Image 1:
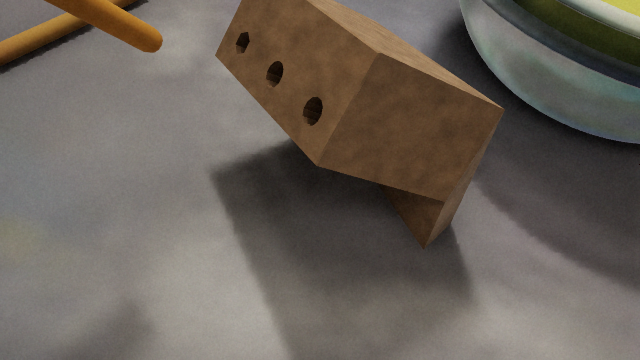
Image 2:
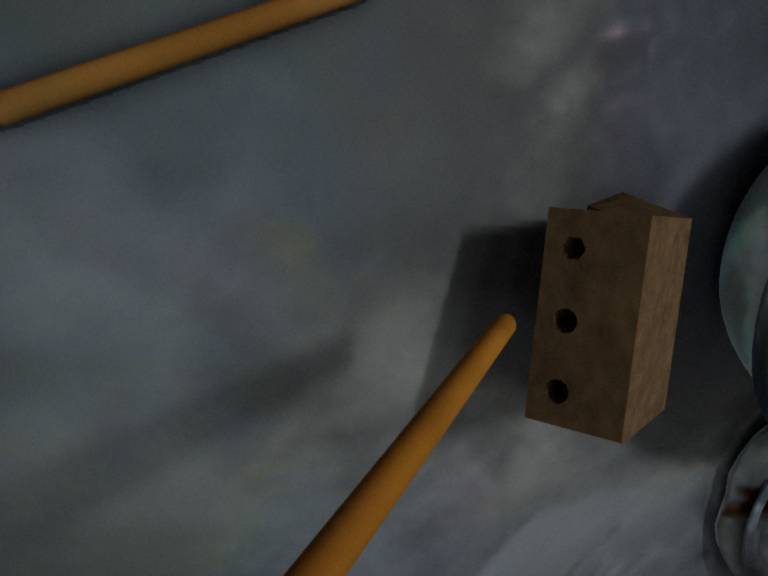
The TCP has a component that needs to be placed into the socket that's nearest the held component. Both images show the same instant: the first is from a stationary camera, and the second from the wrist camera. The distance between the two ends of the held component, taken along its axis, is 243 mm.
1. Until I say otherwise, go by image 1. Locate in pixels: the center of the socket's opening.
(274, 74)

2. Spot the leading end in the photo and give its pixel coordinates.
(155, 43)

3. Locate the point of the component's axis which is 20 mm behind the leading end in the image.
(92, 9)

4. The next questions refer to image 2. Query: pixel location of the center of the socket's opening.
(564, 321)

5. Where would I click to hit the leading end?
(506, 322)

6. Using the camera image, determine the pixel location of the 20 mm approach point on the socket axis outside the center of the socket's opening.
(539, 328)

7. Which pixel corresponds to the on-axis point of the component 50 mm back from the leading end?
(444, 404)

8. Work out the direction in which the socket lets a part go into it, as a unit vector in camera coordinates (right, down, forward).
[0.58, -0.06, 0.81]

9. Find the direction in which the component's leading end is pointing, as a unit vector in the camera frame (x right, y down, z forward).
[0.42, -0.31, 0.85]

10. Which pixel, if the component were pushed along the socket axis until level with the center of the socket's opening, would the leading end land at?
(553, 310)

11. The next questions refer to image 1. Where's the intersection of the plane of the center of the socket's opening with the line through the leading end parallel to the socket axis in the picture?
(264, 82)

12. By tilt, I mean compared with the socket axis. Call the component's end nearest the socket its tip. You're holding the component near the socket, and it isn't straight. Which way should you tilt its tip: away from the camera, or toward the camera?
toward

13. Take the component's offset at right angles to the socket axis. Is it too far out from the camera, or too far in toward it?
Too far out from the camera, 3 mm.

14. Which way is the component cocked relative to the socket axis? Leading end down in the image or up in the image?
Down
